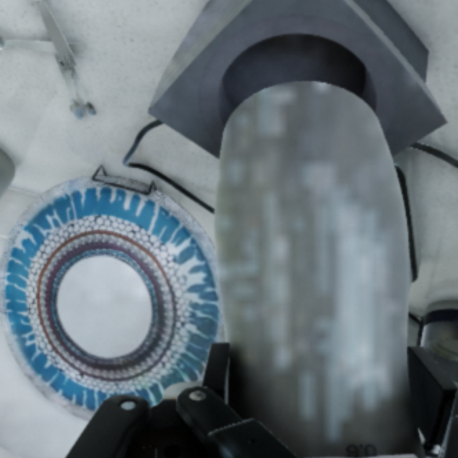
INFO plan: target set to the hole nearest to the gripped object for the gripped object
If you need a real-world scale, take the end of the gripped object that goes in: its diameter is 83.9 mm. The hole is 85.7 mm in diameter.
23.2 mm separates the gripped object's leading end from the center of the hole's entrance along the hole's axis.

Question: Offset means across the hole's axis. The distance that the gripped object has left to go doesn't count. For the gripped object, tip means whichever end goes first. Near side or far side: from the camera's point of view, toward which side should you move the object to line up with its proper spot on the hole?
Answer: Near side

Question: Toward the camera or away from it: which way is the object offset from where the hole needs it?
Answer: Away

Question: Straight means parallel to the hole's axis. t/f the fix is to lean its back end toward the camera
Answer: true

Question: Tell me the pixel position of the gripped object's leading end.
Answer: (302, 138)

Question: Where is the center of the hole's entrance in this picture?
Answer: (297, 105)

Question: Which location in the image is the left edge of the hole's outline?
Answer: (219, 114)

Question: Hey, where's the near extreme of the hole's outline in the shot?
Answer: (287, 34)

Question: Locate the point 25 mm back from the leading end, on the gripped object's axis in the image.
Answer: (306, 175)

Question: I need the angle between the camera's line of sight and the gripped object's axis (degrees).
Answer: 46

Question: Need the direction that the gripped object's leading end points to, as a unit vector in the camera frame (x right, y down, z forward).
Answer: [0.03, -0.94, 0.33]

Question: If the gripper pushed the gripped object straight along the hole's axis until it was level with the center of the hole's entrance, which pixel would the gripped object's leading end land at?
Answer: (299, 114)
